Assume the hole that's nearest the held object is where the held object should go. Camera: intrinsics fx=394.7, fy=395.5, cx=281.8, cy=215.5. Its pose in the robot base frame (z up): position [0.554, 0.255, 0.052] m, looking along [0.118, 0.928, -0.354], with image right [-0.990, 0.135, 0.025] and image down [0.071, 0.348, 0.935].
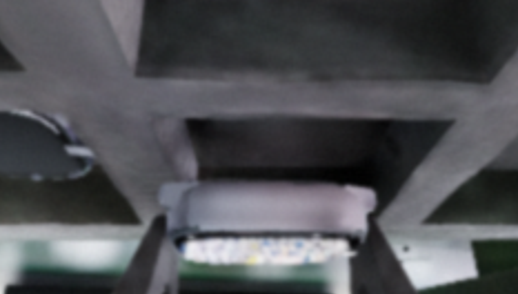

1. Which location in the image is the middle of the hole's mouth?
(292,185)
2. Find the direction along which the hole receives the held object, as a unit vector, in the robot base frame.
[0.00, 0.00, -1.00]
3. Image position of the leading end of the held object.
(265,197)
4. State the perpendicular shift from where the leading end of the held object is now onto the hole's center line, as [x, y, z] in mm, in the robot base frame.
[-6.9, 0.7, 0.0]
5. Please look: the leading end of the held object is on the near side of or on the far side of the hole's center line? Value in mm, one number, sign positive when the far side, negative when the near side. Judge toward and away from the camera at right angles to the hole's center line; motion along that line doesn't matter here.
0.2
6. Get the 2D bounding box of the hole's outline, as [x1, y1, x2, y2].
[143, 115, 458, 225]
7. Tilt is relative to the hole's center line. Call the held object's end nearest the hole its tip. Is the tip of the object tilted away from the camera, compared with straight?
No
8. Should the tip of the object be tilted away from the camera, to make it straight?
Yes
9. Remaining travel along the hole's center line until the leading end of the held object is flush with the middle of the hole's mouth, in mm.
3.1 mm
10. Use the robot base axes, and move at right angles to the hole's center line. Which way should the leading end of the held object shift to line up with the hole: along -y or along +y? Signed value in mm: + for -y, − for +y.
-0.7
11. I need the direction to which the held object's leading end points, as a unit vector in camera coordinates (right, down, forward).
[-0.02, -0.96, 0.27]
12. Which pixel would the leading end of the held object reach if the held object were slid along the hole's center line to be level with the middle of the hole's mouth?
(265,186)
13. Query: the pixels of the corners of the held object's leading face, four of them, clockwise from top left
(181,171), (358,177), (324,216), (192,214)
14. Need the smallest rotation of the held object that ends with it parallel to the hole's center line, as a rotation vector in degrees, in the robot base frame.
[5, -1, 0]
